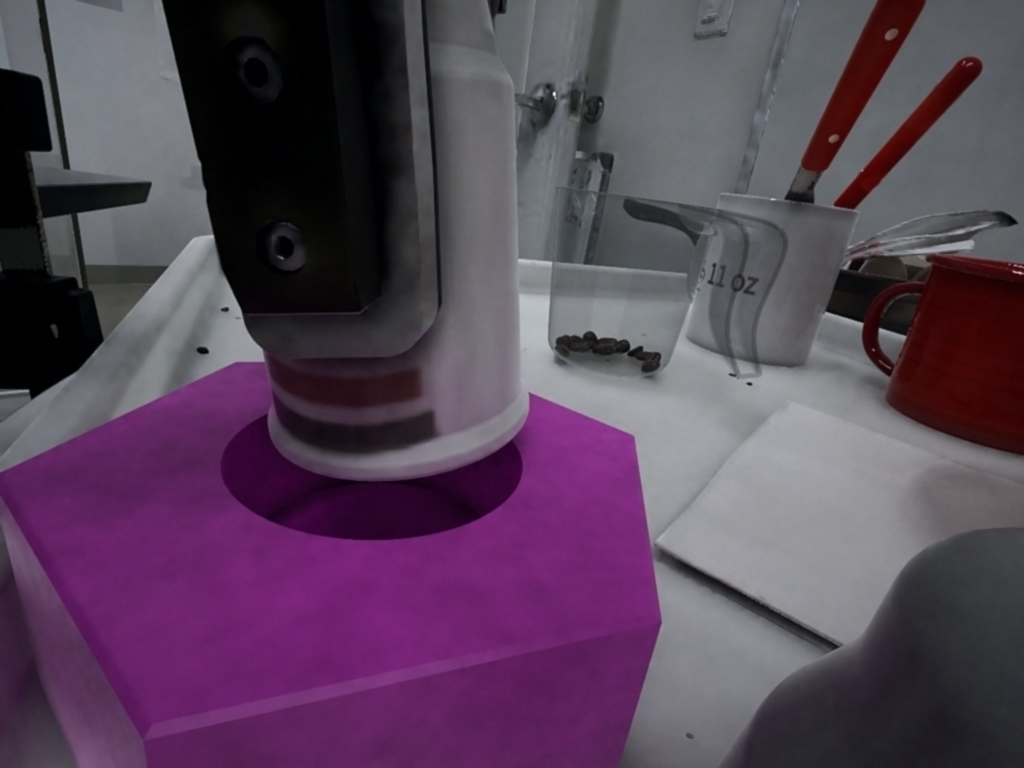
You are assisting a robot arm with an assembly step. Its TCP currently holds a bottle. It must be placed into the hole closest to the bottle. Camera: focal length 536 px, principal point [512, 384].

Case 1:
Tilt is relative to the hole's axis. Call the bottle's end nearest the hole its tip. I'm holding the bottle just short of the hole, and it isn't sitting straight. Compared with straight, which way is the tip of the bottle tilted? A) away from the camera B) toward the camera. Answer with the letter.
A

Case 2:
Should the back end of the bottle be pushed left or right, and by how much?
Right, 8.5°

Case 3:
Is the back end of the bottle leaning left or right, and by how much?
Left, 8.5°

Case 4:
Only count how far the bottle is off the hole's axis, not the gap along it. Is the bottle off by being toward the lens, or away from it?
Away from the lens, 4.5 mm.

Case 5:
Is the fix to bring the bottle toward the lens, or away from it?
Toward the lens, 4.5 mm.

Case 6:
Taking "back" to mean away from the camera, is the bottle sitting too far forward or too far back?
too far back

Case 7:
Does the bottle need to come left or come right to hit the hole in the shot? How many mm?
Left, 3.5 mm

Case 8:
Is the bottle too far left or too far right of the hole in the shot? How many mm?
Right, 3.5 mm
